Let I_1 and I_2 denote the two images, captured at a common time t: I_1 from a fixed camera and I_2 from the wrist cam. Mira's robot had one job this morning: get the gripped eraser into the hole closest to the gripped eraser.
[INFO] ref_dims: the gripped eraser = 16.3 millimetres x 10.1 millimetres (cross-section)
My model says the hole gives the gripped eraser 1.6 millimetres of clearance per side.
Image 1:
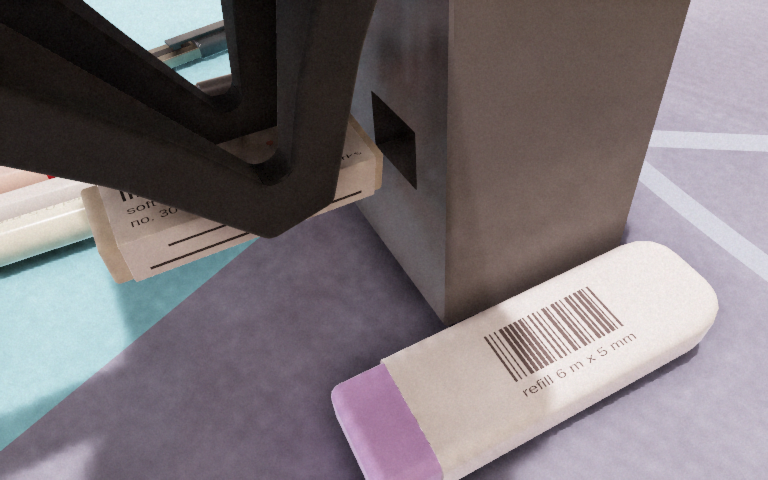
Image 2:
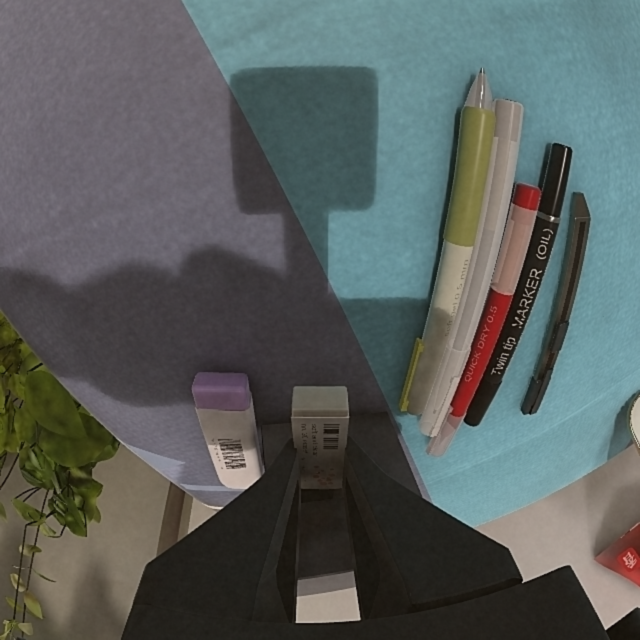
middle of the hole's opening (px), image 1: (393, 139)
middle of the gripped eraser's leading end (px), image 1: (365, 147)
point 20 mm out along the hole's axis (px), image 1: (299, 168)
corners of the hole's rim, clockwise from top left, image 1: (370, 89), (415, 132), (416, 191), (375, 145)
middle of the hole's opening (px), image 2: (318, 486)
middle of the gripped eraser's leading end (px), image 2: (320, 479)
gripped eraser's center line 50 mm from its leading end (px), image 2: (320, 399)
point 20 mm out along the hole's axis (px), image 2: (321, 462)
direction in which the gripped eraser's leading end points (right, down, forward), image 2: [0.00, 0.81, 0.58]
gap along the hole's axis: 6.1 mm
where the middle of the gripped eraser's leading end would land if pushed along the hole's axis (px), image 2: (319, 486)
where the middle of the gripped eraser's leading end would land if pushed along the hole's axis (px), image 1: (392, 138)

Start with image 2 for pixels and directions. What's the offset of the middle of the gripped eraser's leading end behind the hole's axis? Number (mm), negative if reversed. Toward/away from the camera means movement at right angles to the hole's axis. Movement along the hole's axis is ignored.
0.2

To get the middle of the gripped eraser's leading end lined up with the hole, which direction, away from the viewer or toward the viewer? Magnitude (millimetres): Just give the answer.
toward, 0.2 mm

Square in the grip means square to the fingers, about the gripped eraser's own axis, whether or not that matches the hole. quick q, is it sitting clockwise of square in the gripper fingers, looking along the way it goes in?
yes

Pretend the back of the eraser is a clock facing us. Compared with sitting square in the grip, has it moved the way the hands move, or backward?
It has moved the way the hands move, 2°.

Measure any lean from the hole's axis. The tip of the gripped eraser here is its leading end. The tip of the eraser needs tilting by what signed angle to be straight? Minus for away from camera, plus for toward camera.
+2°

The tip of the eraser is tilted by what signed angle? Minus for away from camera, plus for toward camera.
-2°

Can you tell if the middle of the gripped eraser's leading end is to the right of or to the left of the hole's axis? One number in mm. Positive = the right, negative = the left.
0.3

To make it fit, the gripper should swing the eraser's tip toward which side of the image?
Left

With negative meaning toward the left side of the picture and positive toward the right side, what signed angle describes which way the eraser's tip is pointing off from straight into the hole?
+3°

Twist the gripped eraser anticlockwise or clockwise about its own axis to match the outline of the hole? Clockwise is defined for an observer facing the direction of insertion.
anticlockwise

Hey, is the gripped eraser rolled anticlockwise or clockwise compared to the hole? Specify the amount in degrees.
clockwise, 11 deg

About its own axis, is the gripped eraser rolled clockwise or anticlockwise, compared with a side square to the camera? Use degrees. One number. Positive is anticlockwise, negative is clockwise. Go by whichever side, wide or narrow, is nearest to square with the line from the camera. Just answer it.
-1
